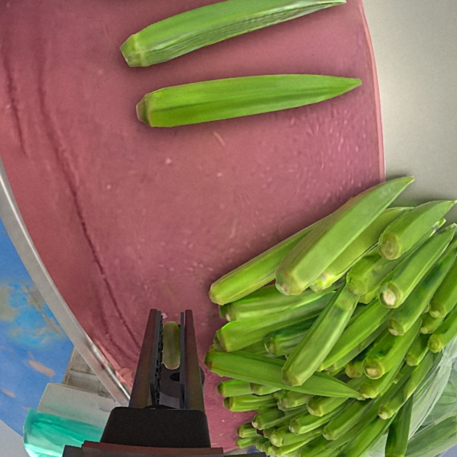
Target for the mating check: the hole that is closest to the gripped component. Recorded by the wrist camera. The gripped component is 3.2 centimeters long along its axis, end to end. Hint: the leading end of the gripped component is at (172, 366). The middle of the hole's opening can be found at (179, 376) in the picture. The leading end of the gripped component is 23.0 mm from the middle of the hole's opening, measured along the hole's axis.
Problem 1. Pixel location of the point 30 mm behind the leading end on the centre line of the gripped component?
(168, 326)

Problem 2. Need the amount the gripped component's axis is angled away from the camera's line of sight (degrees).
51°

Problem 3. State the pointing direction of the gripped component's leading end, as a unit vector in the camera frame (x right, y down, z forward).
[0.04, 0.96, 0.28]

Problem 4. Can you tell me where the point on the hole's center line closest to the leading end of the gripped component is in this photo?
(177, 356)

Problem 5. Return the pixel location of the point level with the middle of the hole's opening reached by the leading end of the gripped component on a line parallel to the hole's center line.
(174, 386)

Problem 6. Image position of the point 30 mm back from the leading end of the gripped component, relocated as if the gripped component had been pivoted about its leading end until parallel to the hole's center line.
(169, 333)

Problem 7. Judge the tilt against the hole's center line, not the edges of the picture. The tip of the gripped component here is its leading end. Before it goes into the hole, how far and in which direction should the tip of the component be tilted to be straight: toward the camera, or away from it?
13° away from the camera

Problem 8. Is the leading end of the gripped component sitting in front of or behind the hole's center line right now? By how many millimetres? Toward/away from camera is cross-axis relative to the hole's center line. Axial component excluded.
In front, 8 mm

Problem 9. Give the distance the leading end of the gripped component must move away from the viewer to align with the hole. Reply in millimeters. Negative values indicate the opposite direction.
+8
